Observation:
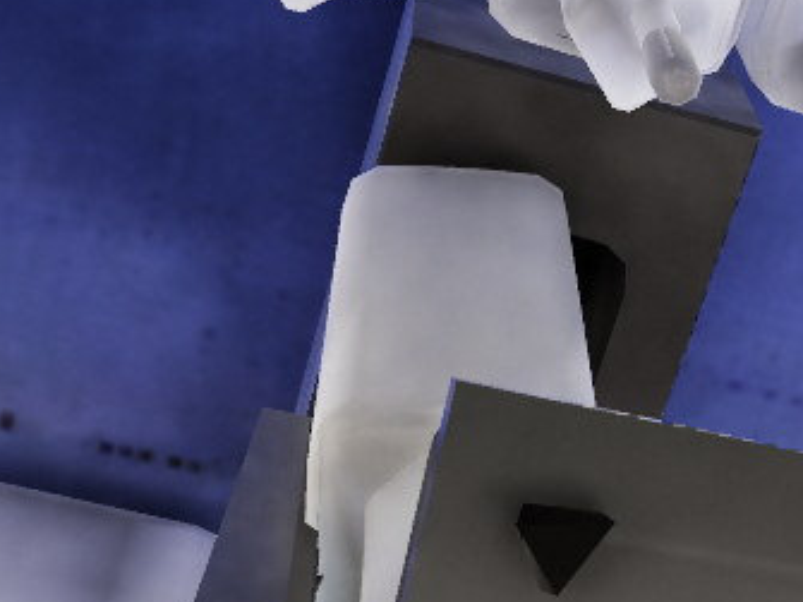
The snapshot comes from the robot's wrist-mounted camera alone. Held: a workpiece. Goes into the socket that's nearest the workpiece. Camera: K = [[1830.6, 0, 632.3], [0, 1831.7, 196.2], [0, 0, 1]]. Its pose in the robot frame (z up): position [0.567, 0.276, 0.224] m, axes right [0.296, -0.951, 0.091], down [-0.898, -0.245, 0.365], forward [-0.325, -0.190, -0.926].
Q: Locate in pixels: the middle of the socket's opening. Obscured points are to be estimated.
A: (483, 380)

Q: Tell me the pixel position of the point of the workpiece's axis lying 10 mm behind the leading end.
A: (447, 371)

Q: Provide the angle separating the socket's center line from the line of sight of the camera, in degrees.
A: 27°

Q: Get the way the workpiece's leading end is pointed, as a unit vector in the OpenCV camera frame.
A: [-0.09, -0.38, 0.92]

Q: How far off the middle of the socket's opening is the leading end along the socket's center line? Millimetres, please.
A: 2.8 mm

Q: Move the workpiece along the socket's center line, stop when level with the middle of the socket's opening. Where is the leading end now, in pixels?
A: (448, 318)

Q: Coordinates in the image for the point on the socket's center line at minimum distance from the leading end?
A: (484, 392)

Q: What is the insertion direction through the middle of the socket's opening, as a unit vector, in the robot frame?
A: [0.00, 0.00, -1.00]

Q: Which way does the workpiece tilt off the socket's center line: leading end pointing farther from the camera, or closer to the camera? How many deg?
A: Closer, 1°

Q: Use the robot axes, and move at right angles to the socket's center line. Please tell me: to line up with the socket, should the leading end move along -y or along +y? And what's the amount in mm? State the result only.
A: -y, 6.0 mm

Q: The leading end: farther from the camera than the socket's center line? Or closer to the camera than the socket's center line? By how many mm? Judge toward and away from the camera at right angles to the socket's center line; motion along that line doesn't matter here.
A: Closer, 7.9 mm

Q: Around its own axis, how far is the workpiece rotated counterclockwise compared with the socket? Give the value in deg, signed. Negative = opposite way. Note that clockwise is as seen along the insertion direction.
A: 12

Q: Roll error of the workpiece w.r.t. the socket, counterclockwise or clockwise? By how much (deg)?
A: Counterclockwise, 12°

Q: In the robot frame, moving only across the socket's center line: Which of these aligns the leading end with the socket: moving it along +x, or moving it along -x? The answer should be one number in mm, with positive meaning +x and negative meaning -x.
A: -6.5

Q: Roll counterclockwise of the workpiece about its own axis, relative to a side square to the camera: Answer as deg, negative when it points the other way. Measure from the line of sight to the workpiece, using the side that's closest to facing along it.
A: -3

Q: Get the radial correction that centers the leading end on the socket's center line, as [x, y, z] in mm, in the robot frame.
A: [-6.5, -6.0, 0.0]
